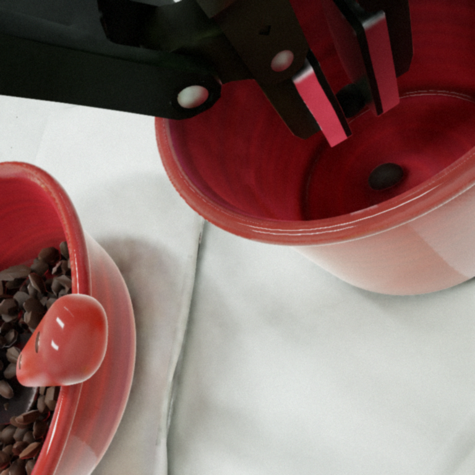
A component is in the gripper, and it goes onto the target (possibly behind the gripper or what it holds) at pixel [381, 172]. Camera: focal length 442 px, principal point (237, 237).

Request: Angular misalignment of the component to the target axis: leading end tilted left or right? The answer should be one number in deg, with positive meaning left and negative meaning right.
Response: +1
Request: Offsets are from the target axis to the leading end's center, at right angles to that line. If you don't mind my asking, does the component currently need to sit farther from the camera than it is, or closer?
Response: closer
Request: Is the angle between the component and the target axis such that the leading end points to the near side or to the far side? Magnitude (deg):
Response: far side, 5°
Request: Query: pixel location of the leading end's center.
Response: (350, 104)
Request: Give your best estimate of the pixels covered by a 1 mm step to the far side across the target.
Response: 2.5
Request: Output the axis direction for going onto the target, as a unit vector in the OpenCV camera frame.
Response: [0.52, 0.30, 0.80]
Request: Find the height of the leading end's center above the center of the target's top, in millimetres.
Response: 34.1 mm
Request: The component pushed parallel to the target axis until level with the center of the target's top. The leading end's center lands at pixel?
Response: (380, 157)
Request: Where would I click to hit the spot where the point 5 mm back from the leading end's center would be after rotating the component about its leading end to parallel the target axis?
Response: (345, 94)
